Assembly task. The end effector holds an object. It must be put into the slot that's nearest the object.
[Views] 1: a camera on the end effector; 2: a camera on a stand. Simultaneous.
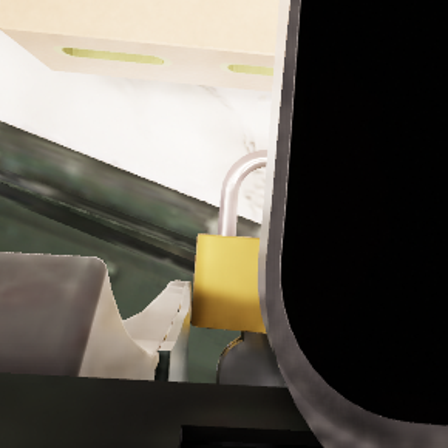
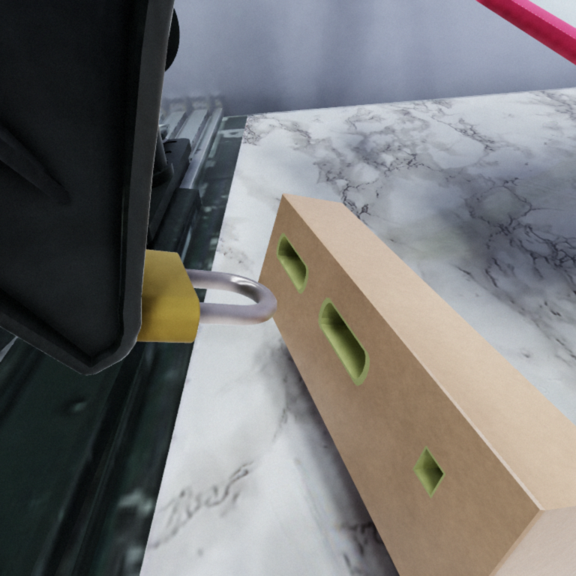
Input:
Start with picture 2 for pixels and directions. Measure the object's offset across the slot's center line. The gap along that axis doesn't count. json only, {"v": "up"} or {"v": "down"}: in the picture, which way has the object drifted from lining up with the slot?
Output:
{"v": "up"}
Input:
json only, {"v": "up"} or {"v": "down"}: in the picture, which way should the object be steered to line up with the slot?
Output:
{"v": "down"}
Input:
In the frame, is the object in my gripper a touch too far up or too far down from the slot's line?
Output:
up
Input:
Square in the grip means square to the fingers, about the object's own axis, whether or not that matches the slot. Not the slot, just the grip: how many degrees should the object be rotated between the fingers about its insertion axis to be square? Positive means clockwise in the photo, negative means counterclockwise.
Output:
7.1°
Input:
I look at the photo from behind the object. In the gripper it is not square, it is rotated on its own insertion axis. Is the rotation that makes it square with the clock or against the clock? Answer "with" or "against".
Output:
with
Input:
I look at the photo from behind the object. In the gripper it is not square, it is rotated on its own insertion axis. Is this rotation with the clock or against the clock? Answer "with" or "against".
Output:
against
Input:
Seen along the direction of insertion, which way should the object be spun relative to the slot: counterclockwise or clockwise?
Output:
It should be spun clockwise.
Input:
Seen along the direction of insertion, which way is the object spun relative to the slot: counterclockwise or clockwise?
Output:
It's spun counterclockwise.
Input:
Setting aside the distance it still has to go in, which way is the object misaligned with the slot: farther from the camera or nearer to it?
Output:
Nearer
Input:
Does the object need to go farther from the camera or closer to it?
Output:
Farther from the camera, by 6 mm.
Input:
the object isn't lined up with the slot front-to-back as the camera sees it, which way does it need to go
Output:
back, away from the camera
